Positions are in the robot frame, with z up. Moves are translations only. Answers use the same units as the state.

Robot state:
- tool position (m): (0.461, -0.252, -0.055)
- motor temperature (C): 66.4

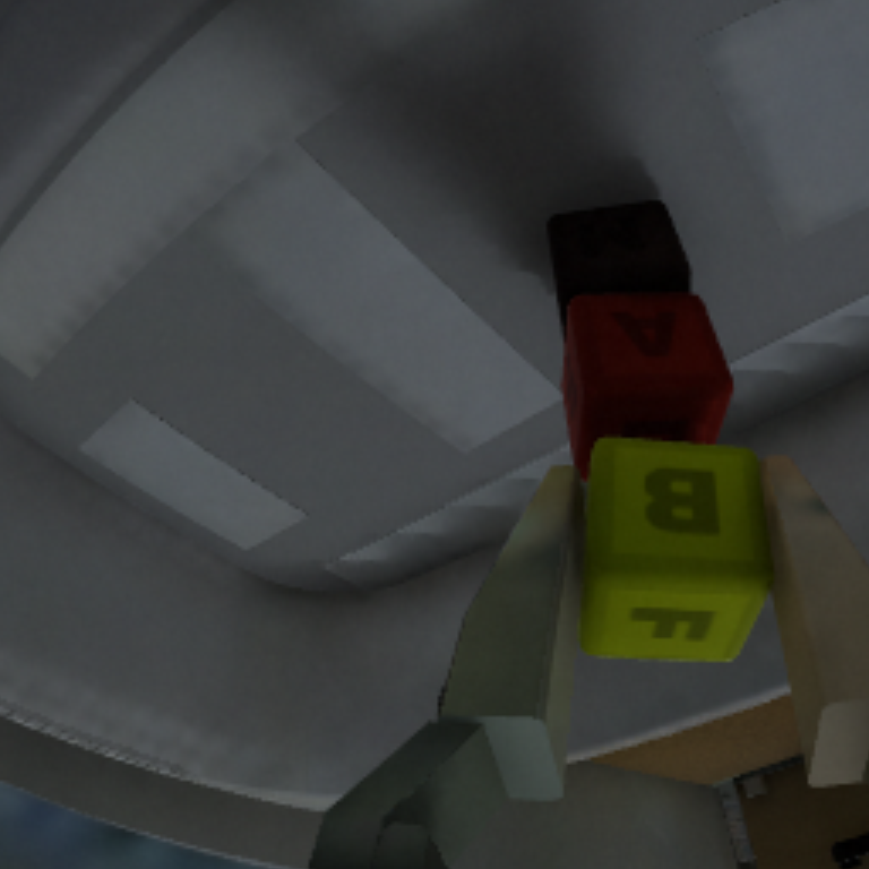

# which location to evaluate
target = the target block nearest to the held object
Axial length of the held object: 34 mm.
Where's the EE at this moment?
(0.461, -0.252, -0.055)
